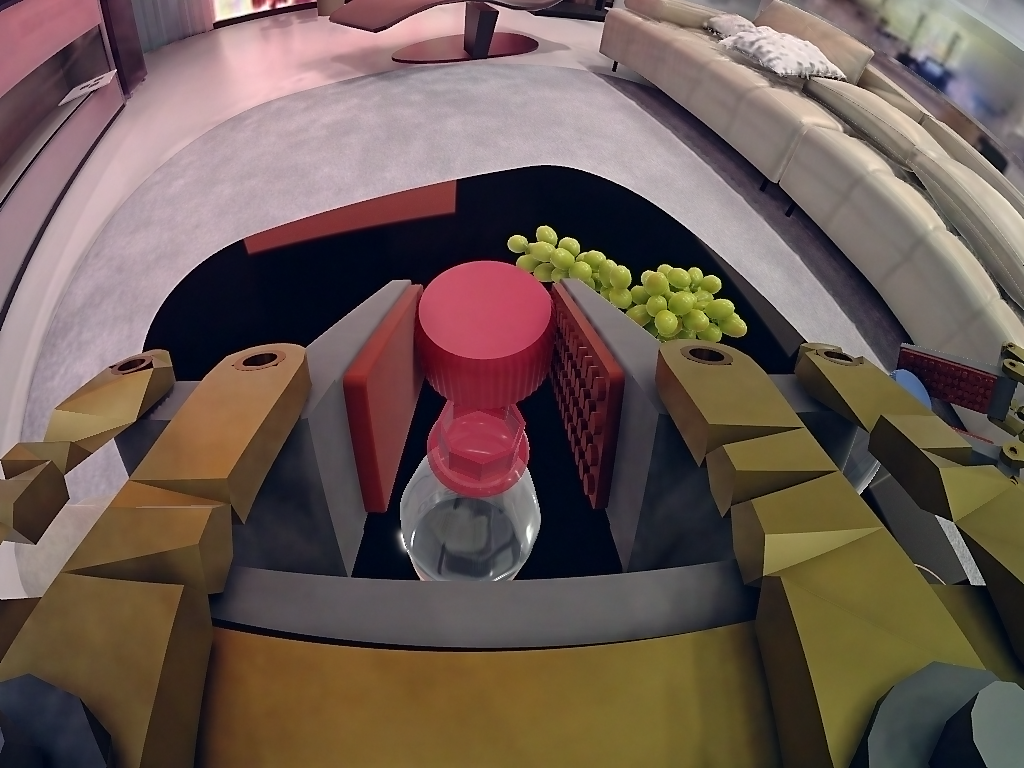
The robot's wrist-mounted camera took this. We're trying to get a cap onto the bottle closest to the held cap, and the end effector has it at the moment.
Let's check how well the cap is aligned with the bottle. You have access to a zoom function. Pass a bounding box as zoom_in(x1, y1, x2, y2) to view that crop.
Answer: zoom_in(380, 270, 620, 510)
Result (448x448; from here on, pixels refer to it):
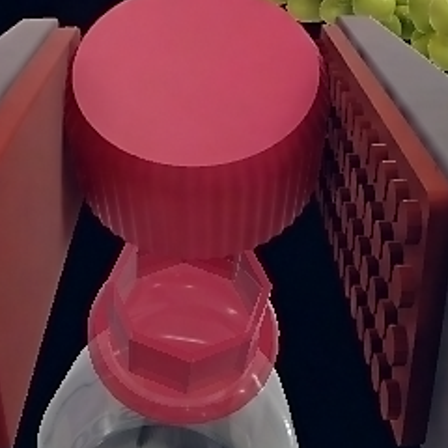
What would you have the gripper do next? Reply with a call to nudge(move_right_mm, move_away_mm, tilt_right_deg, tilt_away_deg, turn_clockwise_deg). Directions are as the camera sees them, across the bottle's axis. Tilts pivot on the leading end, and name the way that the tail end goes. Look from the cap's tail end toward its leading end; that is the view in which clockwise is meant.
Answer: nudge(1.0, -2.6, 5, 1, 0)
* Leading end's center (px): [197, 153]
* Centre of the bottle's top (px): [189, 285]
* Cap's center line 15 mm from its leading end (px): [195, 72]
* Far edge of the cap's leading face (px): [209, 62]
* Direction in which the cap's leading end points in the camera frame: [-0.03, 0.54, 0.84]
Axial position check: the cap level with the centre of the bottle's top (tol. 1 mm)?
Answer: No
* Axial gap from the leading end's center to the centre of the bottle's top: 29 mm
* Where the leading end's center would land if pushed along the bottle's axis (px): [184, 269]
